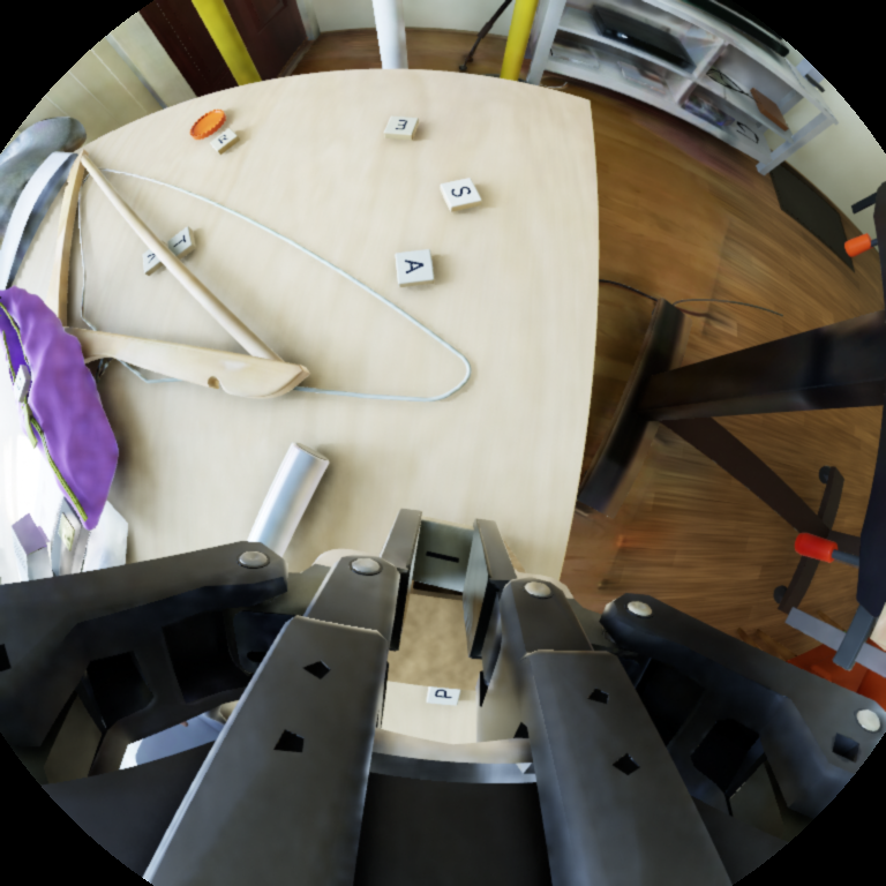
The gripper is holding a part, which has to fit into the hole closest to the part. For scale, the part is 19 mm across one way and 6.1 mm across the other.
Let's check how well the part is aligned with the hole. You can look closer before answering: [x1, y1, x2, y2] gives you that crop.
[340, 490, 510, 660]
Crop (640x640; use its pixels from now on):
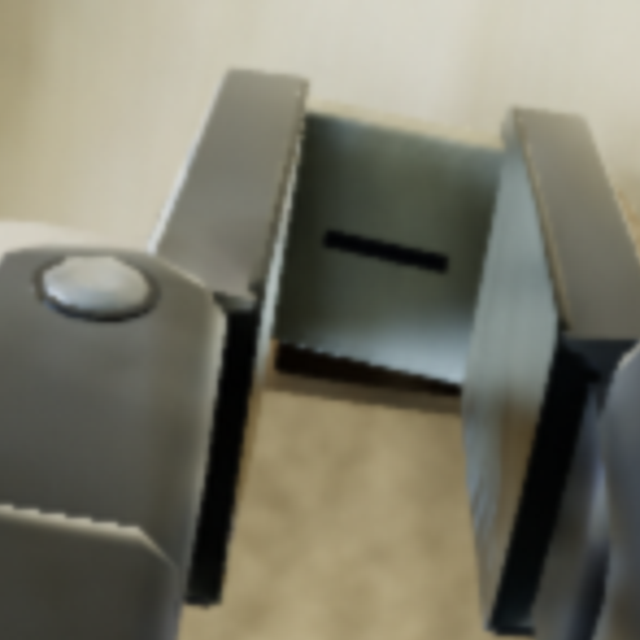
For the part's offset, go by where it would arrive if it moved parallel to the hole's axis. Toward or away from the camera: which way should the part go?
Away from the camera
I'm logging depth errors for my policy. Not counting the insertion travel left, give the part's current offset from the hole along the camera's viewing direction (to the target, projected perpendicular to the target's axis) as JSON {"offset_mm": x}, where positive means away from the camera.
{"offset_mm": -3}
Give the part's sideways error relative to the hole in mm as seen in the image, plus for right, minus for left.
-2 mm
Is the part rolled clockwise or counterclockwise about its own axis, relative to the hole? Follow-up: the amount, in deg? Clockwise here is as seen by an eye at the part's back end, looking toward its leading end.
15.2° clockwise
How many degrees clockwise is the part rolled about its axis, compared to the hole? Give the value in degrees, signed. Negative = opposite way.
+15.2
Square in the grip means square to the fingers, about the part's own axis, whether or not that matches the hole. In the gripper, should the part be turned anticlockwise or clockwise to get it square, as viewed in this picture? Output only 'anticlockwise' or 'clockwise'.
anticlockwise
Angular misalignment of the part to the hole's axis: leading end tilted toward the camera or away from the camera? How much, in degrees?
0.9° toward
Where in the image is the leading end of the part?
[375, 352]
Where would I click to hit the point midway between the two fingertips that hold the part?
[389, 216]
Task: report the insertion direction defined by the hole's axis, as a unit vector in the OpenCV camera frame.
[-0.16, 0.99, 0.02]
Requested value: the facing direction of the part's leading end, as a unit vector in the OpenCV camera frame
[-0.16, 0.99, 0.00]
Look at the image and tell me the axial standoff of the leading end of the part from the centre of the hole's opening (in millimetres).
2
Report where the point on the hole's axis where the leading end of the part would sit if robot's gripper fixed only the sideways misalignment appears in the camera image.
[407, 344]
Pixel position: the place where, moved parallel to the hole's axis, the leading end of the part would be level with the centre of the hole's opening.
[370, 380]
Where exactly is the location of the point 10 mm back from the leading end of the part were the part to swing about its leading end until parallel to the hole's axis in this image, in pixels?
[395, 235]
